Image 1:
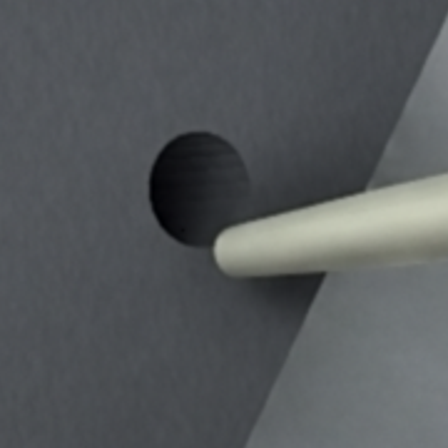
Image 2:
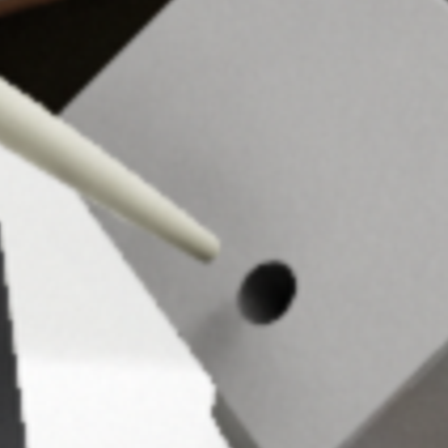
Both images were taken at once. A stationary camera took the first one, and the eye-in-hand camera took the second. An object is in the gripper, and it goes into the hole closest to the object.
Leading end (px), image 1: (230, 253)
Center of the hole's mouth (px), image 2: (266, 292)

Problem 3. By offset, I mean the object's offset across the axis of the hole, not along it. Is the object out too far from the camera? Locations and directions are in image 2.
Yes

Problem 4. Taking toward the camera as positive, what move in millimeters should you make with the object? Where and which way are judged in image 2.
4 mm
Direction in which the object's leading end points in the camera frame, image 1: [-0.59, 0.13, 0.80]
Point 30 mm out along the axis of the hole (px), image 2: (76, 137)

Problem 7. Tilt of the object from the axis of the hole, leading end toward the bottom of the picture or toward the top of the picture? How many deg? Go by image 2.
3° up

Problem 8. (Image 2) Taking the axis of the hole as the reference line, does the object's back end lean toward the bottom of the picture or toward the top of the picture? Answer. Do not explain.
Down
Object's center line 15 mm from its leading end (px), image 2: (120, 190)
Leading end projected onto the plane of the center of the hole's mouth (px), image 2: (240, 276)
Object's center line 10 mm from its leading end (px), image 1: (336, 233)
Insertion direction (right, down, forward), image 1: [-0.52, 0.05, 0.85]
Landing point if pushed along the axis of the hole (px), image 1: (185, 256)
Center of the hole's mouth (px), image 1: (199, 189)

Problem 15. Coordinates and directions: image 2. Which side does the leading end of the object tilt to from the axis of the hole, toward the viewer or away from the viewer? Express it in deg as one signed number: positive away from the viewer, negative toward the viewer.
6

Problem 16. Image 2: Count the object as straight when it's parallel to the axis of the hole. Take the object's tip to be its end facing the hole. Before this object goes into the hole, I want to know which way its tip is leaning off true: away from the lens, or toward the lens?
Away from the lens
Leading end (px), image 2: (209, 251)

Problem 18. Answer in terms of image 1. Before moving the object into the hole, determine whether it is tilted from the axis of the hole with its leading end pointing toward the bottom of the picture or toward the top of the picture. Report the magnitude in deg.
4° down

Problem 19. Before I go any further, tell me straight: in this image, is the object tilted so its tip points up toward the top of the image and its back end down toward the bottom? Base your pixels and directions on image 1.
No
